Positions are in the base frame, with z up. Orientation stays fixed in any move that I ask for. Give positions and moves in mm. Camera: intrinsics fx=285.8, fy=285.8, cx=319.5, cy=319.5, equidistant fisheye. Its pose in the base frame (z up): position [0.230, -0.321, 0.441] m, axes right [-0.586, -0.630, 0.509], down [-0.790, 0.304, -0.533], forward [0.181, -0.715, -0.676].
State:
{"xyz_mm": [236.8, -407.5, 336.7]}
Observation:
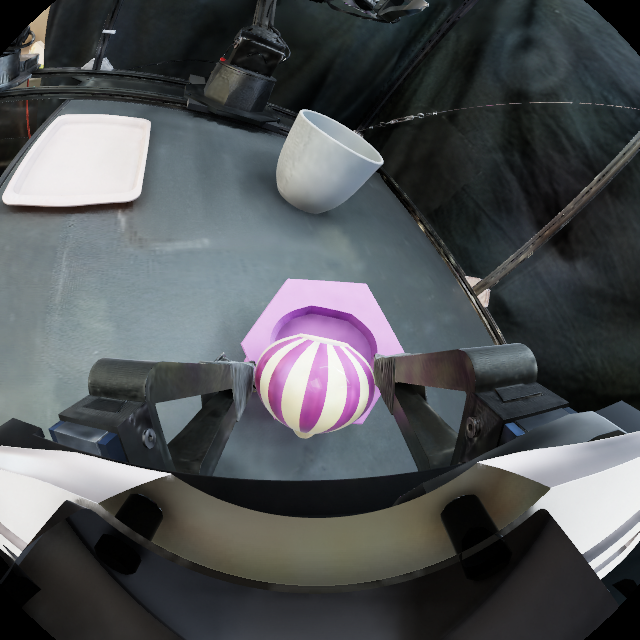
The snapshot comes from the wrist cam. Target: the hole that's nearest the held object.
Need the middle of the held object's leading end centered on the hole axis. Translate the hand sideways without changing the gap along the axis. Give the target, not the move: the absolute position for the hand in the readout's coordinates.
[249.2, -419.9, 346.0]

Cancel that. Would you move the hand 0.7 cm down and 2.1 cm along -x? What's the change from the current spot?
[-21.0, 0.0, -7.0]
